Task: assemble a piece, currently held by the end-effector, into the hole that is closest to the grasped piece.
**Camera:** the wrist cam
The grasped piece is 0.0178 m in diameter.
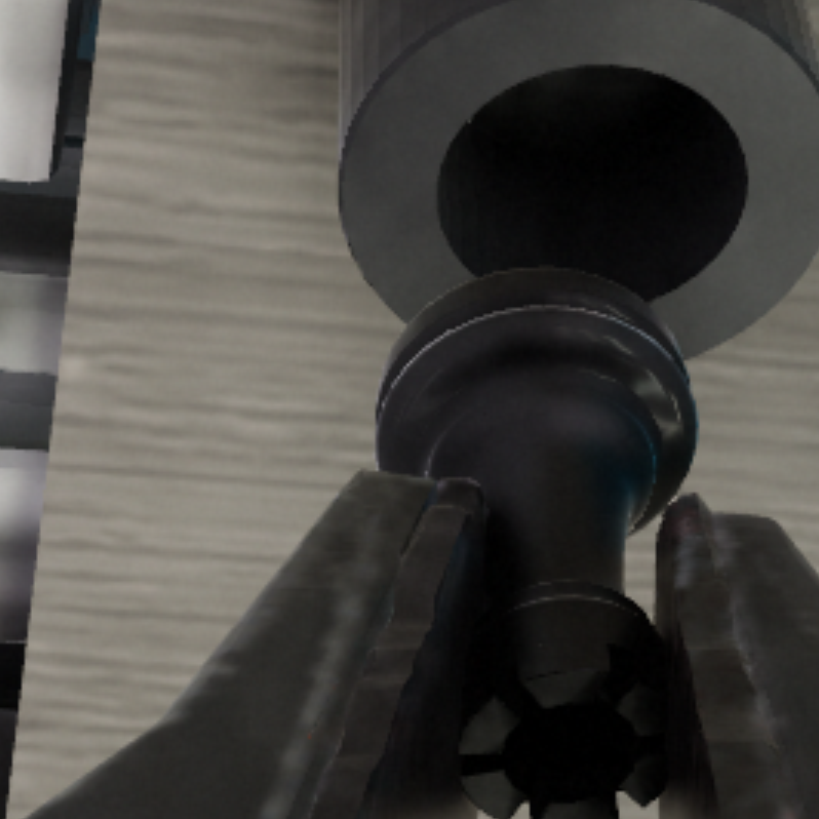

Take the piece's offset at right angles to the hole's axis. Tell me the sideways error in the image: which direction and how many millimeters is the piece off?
Left, 4.7 mm
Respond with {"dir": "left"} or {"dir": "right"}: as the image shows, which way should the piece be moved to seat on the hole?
{"dir": "right"}
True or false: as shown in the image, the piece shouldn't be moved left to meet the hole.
True
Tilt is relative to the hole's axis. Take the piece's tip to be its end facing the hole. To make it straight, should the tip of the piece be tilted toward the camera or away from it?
The tip should be tilted 2.0° toward the camera.
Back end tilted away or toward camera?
toward
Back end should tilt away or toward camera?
away
